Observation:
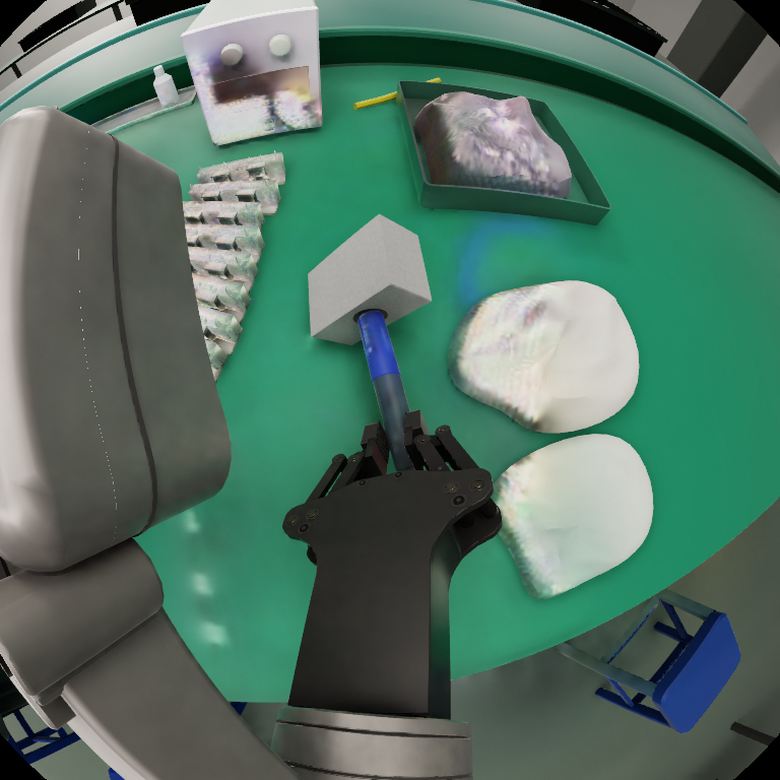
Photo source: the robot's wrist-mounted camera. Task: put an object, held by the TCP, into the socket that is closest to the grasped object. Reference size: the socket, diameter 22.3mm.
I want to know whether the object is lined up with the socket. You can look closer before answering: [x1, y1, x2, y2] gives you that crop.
[320, 290, 470, 440]
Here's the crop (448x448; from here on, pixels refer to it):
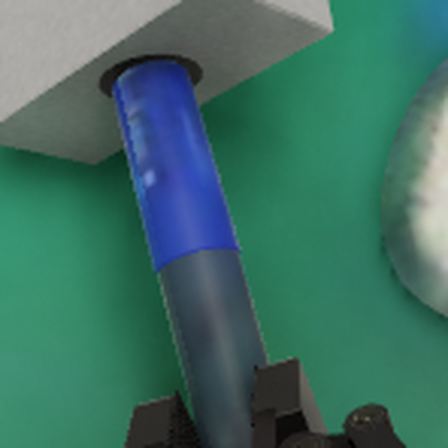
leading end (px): (149, 78)
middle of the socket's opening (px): (150, 79)
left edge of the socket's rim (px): (98, 86)
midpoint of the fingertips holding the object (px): (231, 400)
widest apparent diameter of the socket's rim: 104 px
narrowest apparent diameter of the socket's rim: 47 px
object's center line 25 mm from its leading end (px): (177, 184)
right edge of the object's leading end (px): (187, 69)
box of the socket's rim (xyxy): [98, 54, 202, 102]
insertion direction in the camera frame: [-0.13, -0.96, 0.25]
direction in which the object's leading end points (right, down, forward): [-0.25, -0.93, 0.27]
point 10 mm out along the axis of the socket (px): (156, 121)
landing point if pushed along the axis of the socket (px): (148, 73)
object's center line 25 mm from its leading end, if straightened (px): (163, 188)
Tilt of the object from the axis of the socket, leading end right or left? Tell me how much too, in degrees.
7 deg left
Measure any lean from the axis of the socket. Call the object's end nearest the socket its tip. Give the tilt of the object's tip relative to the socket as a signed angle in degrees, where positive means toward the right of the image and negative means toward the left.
-7°
